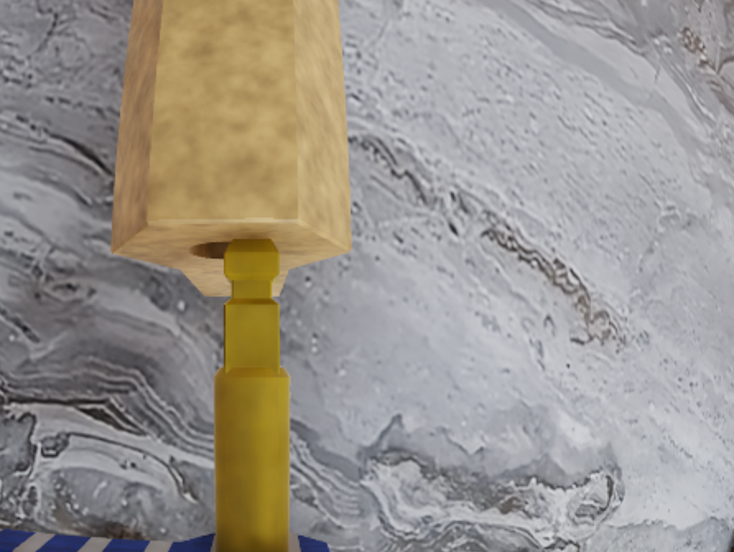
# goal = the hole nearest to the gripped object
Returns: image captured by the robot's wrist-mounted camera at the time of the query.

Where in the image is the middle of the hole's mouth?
(229, 251)

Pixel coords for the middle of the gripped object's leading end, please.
(252, 242)

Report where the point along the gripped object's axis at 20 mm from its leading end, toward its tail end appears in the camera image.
(251, 368)

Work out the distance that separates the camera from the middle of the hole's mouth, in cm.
9.5 cm

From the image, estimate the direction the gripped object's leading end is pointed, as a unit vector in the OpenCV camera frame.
[0.00, -1.00, 0.00]

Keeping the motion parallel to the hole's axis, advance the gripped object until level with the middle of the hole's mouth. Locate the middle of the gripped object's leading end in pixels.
(252, 237)

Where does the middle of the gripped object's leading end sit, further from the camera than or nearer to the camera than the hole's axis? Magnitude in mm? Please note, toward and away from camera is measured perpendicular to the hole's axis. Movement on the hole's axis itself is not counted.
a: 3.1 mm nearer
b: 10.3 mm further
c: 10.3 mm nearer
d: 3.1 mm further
c

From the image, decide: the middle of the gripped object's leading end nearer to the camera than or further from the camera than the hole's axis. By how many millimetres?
10.3 mm nearer

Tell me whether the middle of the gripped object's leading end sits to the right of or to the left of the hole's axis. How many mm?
3.8 mm right

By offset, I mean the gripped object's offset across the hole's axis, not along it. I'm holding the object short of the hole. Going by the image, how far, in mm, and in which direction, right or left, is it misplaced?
3.8 mm, right
